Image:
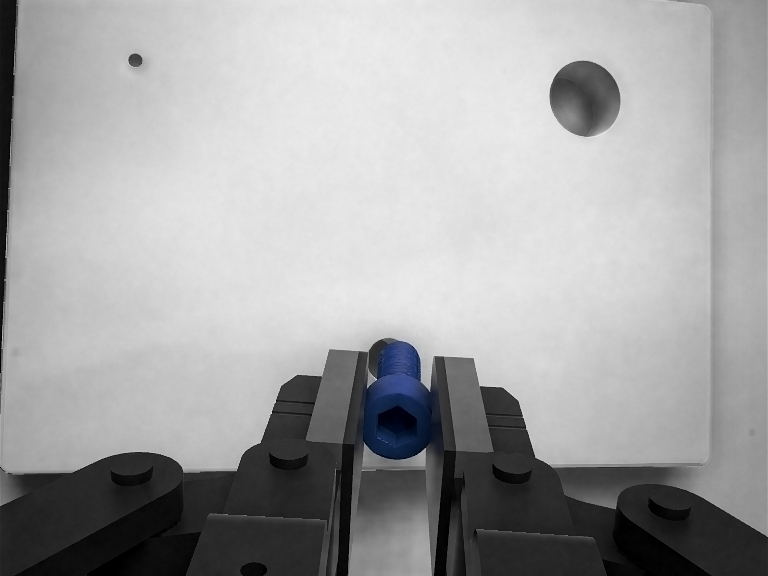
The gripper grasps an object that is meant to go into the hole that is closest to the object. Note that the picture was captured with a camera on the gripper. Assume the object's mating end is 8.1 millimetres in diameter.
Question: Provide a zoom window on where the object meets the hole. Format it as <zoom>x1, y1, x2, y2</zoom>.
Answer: <zoom>290, 250, 480, 440</zoom>
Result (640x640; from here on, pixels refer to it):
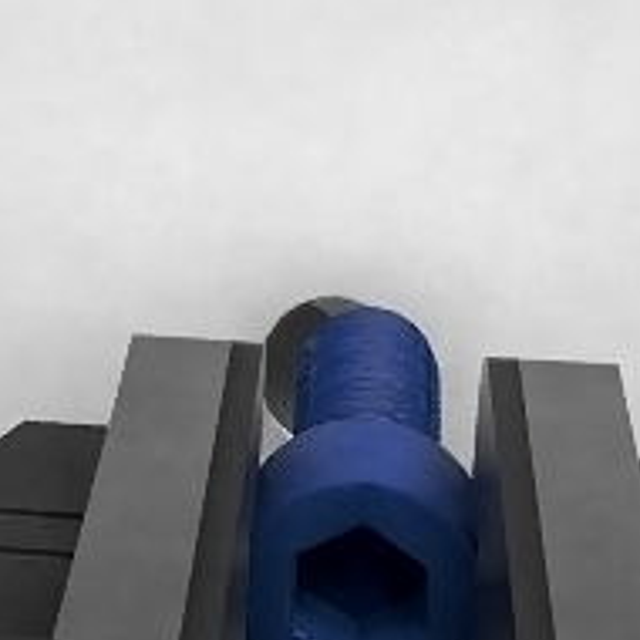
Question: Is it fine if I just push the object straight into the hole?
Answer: No. Swing the object's rear end 14° to the right and 22° toward the top of the picture, pivoting on its leading end. Then push it straight in.
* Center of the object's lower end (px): (369, 371)
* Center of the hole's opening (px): (331, 372)
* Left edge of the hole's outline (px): (259, 372)
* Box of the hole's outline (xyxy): [260, 299, 401, 445]
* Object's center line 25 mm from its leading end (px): (360, 568)
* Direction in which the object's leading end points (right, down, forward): [0.03, -0.32, 0.95]
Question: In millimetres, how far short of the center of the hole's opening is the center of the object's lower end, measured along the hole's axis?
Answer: Can't tell exactly from nearly end-on: about 0 to 16 mm. A look from the side would help.
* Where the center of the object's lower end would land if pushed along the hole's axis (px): (332, 366)
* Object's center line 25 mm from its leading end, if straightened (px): (487, 388)
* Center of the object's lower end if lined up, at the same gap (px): (368, 377)
